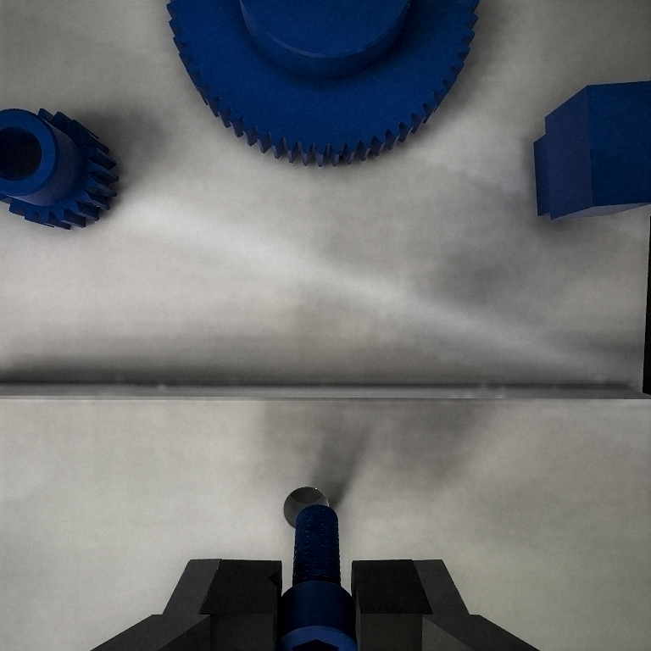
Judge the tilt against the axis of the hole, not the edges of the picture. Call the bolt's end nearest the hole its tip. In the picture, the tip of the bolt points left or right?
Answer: right

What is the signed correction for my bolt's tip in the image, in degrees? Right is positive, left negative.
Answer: -2°

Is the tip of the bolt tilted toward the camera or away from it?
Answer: toward

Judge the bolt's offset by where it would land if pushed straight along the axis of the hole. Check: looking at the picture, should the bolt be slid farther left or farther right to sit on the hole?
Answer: Farther left

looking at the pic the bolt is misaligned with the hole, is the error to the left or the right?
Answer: to the right

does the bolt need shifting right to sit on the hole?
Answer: no
